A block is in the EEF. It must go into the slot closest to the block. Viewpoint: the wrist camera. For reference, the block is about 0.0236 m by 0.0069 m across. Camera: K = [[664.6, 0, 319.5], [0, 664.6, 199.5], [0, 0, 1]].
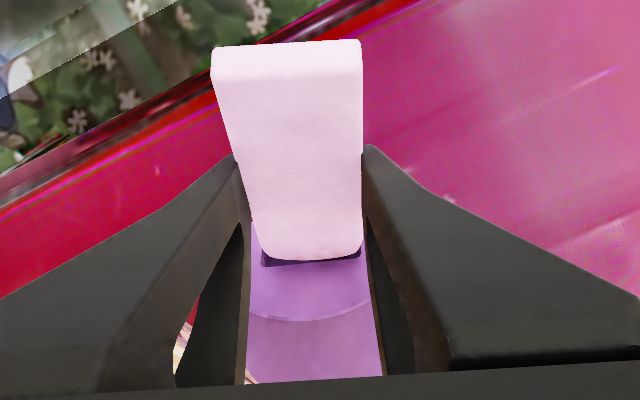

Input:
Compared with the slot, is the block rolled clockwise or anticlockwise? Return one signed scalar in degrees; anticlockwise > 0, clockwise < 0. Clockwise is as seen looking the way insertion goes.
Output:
-1
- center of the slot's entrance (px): (310, 252)
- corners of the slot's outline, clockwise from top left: (262, 247), (360, 237), (361, 257), (259, 267)
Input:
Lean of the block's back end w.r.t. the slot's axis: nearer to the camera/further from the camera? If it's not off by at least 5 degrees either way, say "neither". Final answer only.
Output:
nearer
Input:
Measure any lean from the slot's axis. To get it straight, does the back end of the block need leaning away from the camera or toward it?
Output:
Away from the camera
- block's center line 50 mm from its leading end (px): (294, 121)
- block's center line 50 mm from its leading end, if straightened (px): (279, 52)
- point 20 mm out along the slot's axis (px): (298, 183)
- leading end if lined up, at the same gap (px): (309, 248)
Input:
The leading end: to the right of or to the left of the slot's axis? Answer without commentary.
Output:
right
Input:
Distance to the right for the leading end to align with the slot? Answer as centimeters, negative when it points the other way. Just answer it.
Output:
-0.1
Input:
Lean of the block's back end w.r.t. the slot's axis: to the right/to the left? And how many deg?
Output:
right, 1 degree
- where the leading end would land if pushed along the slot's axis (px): (314, 253)
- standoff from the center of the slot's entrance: 0.1 cm
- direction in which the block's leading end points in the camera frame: [0.06, 0.51, 0.86]
